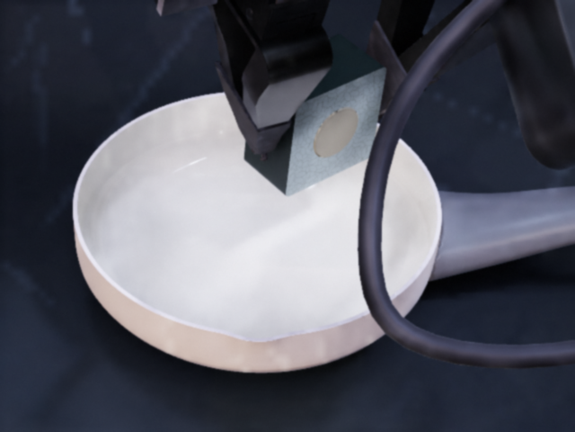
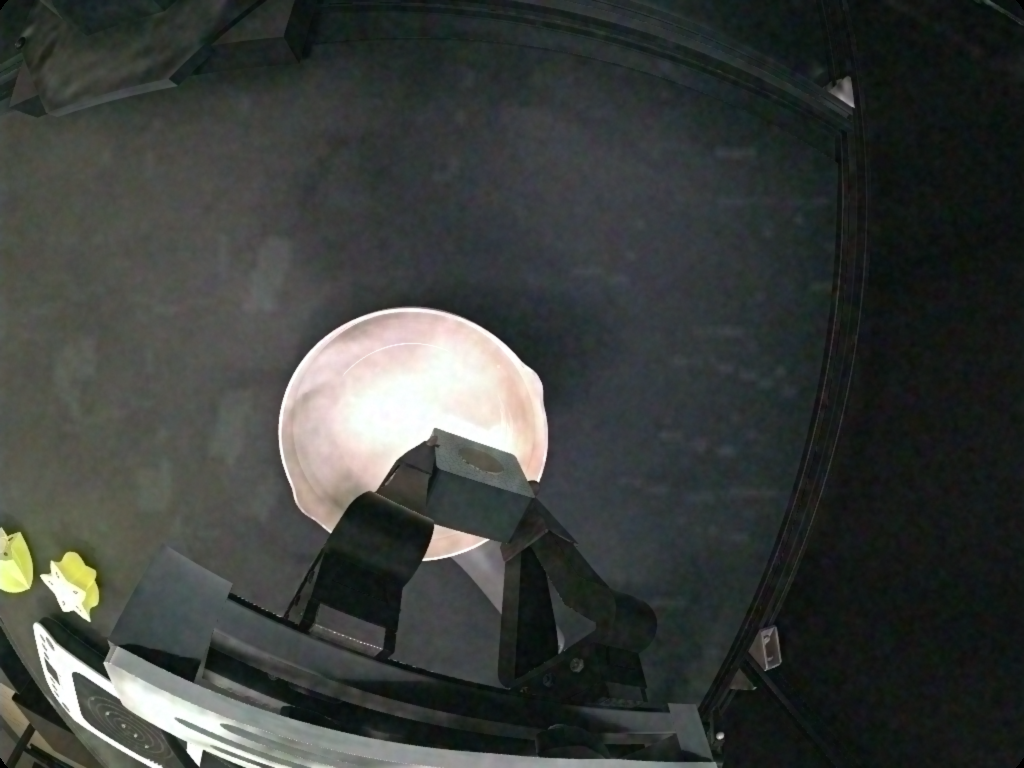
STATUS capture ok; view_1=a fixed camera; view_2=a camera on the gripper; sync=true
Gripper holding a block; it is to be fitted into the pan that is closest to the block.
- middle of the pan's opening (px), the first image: (254, 202)
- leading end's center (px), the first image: (307, 159)
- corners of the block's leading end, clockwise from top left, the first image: (243, 162), (329, 123), (371, 157), (285, 198)
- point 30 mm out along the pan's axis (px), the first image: (258, 126)
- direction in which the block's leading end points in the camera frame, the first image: [-0.10, 0.74, 0.66]
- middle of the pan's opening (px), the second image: (410, 445)
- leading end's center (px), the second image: (465, 462)
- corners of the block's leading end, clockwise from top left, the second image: (433, 426), (515, 454), (495, 495), (415, 470)
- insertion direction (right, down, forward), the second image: [-0.19, -0.23, 0.96]
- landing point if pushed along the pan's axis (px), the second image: (464, 459)
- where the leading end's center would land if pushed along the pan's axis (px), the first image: (307, 169)

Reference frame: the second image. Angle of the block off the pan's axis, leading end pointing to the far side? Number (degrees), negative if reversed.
-3

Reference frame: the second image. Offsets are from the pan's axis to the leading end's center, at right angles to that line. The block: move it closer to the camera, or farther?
Closer

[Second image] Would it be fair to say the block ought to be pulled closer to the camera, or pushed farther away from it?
pulled

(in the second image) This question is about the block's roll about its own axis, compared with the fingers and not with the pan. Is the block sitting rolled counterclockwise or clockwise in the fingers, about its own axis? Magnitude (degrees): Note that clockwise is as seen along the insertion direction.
counterclockwise, 9°
